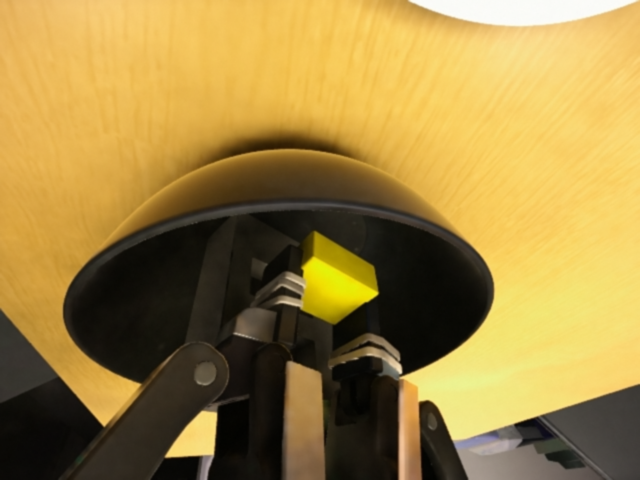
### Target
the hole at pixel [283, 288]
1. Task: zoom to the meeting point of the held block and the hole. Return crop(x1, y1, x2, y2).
crop(220, 250, 410, 440)
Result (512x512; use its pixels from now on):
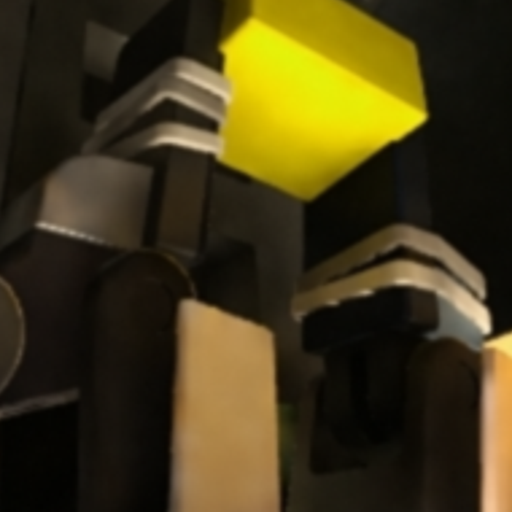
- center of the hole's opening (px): (171, 104)
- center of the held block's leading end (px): (230, 127)
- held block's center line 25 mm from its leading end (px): (332, 43)
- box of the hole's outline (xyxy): [78, 18, 251, 186]
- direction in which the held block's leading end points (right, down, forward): [-0.61, 0.59, 0.53]
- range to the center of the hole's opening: 14.9 cm
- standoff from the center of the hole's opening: 15 mm
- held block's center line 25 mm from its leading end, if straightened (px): (346, 54)
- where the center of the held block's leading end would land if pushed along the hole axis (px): (172, 165)
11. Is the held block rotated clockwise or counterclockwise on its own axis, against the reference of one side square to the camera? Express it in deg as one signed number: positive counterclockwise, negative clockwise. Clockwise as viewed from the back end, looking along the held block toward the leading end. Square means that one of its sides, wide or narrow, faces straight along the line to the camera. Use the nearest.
36
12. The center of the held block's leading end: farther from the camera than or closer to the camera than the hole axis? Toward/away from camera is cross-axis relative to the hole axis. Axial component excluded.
closer
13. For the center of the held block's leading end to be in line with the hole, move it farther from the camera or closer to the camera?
farther
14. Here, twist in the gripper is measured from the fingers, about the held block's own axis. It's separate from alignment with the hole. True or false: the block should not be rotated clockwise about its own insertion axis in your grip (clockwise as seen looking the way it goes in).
True
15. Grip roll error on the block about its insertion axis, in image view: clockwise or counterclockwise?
clockwise
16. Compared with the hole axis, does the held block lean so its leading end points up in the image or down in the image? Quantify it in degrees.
down, 6°
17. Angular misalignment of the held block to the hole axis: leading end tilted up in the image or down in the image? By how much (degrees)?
down, 6°
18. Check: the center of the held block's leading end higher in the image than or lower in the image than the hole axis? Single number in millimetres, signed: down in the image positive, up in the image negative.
9
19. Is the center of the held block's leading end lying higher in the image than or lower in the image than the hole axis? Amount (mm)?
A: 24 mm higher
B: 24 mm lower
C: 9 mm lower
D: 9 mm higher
C
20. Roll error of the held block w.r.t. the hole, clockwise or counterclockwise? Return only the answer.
clockwise
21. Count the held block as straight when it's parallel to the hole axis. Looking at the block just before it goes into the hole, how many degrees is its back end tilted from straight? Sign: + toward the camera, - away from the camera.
+3°
